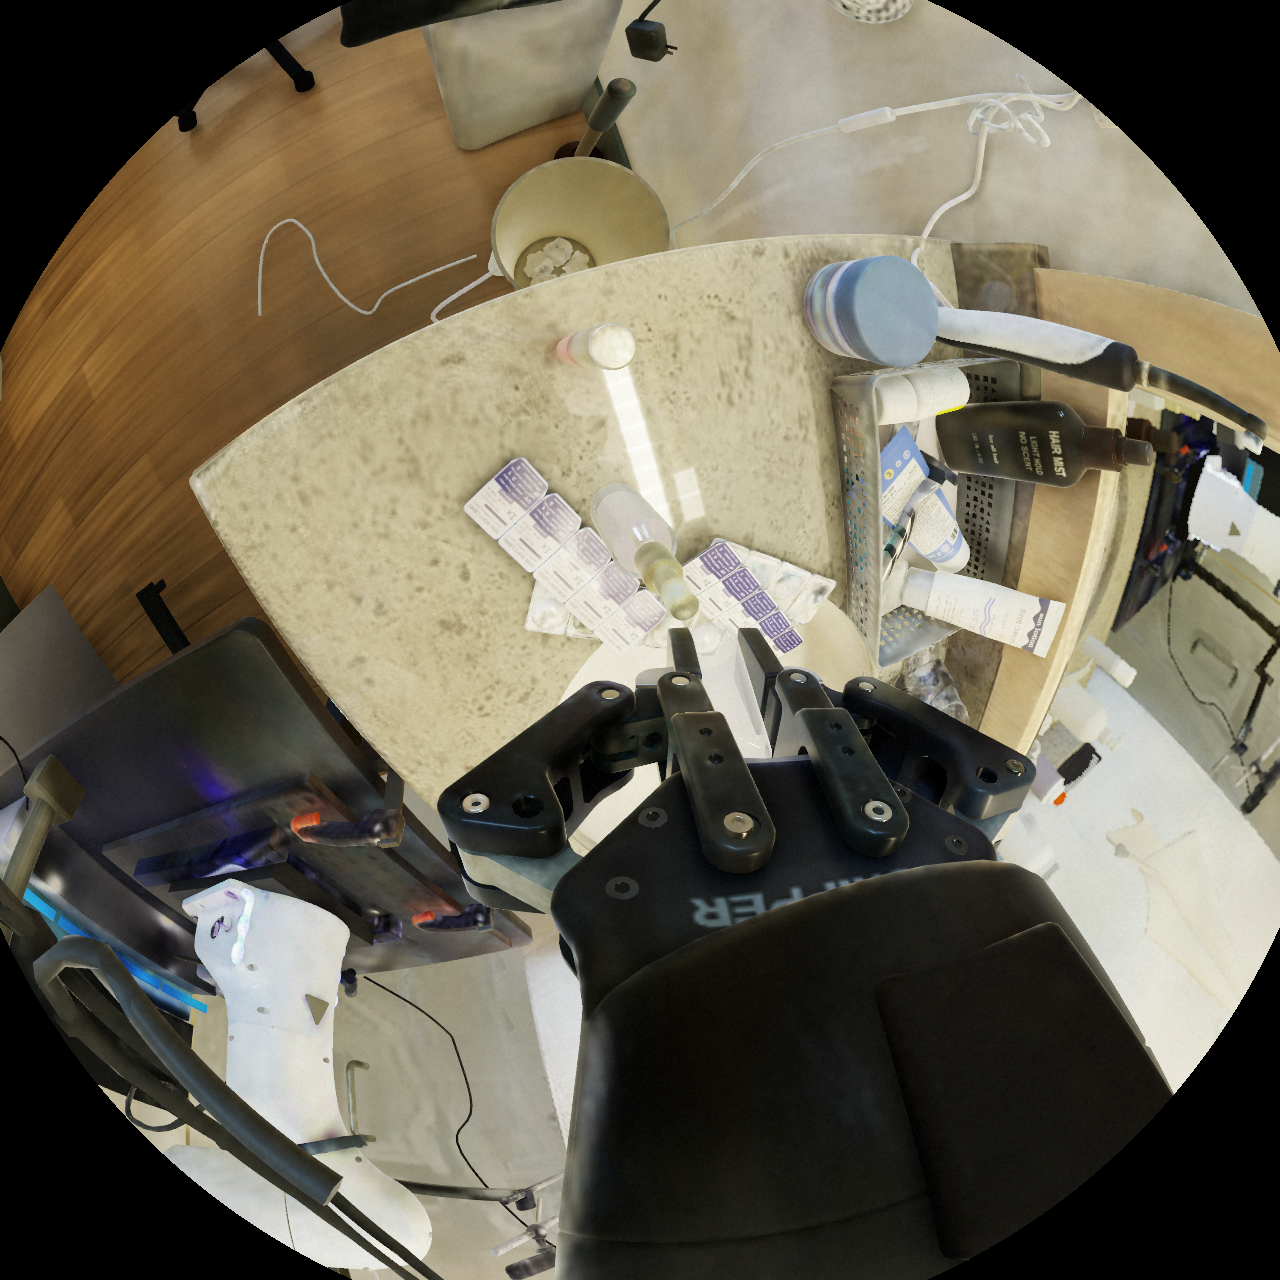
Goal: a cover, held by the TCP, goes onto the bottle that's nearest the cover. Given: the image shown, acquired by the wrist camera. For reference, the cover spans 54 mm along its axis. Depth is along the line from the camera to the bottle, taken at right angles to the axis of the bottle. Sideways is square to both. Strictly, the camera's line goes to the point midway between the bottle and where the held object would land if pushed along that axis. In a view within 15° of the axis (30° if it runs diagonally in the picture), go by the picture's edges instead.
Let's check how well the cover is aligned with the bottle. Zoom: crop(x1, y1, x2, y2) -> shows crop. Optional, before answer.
crop(580, 550, 790, 760)
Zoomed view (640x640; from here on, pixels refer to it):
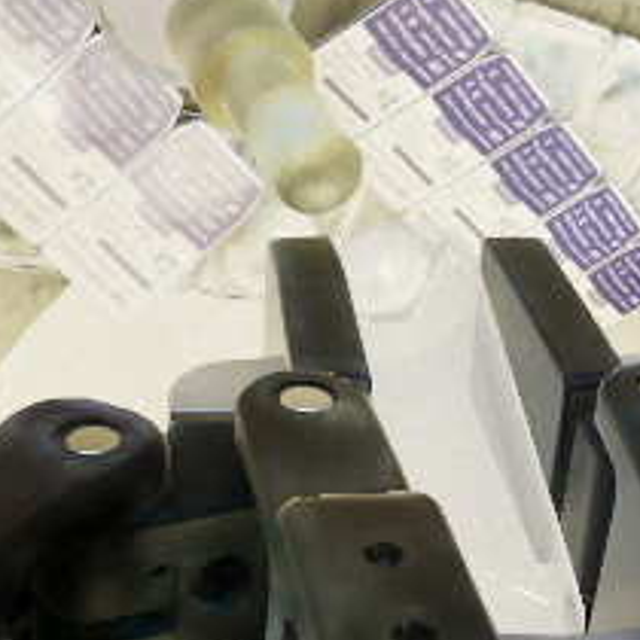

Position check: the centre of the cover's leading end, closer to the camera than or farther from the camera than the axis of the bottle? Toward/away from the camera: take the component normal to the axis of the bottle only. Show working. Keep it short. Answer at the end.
Leading end at [392, 290], bottle at [323, 179]
Gap along the axis ≈ 22.9 mm
Pushed straight on, it lands at [328, 194]
Its miss has a component of 15.1 px farther from the camera
Scale that way ≈ 6.15 px/mm
Offset = 15.1 / 6.15 = 2.5 mm
So: farther

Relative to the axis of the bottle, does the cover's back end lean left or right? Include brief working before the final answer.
Leading end at [392, 290]
30 mm back along its center line: [438, 467]
If it were straight, that would be at [497, 450]
The difference has a component of 58.5 px left
At about 9.66 px/mm, that's 58.5 / 9.66 = 6.1 mm
Its back end leans asin(6.1 / 30) = 12° that way, so its leading end points right
So: left

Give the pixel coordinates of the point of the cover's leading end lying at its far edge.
[429, 348]

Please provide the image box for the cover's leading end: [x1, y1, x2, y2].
[304, 218, 480, 358]

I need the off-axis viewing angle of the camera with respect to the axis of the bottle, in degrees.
36

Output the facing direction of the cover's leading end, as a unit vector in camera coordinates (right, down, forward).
[-0.05, -0.60, 0.80]

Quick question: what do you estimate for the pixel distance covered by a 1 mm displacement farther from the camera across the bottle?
6.2

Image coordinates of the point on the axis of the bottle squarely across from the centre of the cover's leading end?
[387, 275]
